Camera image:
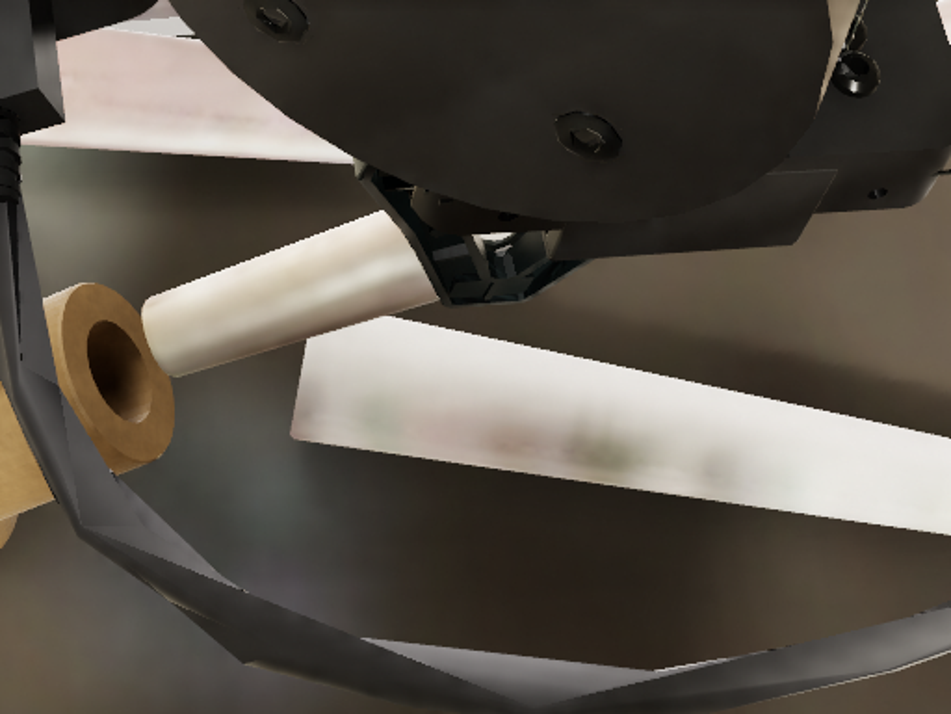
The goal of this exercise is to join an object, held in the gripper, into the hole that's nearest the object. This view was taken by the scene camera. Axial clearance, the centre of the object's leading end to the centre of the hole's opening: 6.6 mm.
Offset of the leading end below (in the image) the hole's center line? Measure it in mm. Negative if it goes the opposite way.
-2.4
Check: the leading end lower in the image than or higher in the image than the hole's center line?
Higher
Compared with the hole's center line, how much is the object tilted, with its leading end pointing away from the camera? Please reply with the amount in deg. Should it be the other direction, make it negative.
-12
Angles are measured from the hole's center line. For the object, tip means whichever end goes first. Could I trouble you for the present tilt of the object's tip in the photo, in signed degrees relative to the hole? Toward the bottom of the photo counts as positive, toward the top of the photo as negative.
-4°
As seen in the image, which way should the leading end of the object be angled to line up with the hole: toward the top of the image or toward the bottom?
bottom
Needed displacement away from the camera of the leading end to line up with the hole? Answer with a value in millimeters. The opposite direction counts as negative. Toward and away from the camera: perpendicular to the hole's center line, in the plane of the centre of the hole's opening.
-3.5
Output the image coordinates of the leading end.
[158, 339]
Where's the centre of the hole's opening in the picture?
[119, 371]
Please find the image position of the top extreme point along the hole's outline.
[98, 320]
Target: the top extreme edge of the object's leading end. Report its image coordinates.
[144, 299]
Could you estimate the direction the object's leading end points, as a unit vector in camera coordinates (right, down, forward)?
[-0.94, 0.31, 0.17]
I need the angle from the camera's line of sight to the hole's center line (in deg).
60°
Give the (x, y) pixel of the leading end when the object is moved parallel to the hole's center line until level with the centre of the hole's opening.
[124, 353]
